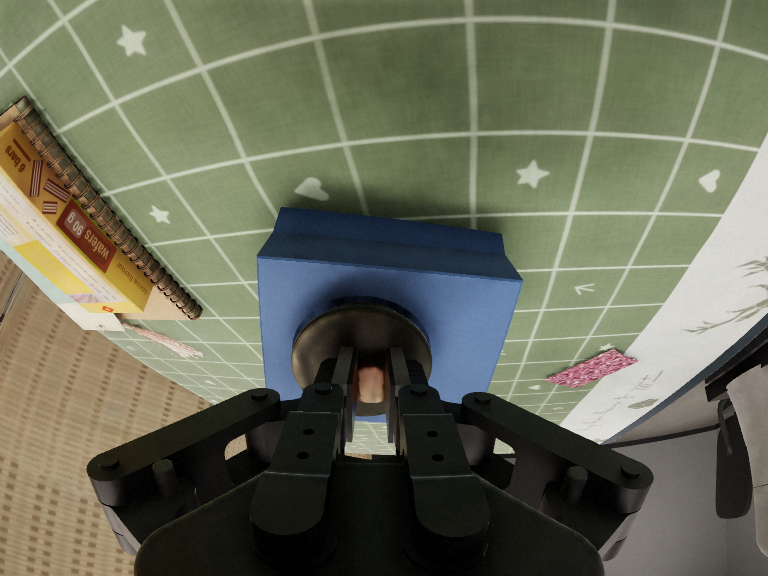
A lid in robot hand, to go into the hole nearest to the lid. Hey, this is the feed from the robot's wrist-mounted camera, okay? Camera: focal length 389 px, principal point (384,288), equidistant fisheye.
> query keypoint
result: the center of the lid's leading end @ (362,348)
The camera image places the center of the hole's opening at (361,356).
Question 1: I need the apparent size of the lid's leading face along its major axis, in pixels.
110
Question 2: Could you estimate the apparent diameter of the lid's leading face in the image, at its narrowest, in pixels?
87
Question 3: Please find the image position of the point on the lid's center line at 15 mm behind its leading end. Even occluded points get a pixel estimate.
(361,370)
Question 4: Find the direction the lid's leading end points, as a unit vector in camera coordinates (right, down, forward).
[-0.02, -0.48, 0.88]
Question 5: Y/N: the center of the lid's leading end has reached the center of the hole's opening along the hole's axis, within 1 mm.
yes
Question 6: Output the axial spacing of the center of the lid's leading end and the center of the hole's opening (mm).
0.3
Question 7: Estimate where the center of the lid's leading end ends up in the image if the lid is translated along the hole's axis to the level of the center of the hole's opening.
(362,348)
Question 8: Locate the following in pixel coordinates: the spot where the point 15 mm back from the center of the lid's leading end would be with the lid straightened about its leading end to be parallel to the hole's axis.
(361,370)
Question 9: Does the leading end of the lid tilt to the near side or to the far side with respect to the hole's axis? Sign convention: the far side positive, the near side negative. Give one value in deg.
-0.2
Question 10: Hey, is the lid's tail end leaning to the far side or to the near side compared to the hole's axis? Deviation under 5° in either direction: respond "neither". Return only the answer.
neither
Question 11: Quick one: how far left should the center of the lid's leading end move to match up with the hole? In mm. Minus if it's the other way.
0.2
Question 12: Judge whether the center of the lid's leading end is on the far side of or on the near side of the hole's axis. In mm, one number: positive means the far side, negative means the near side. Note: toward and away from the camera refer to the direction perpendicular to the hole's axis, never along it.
-4.7
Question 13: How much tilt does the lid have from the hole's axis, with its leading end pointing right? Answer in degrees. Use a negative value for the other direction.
-0.3
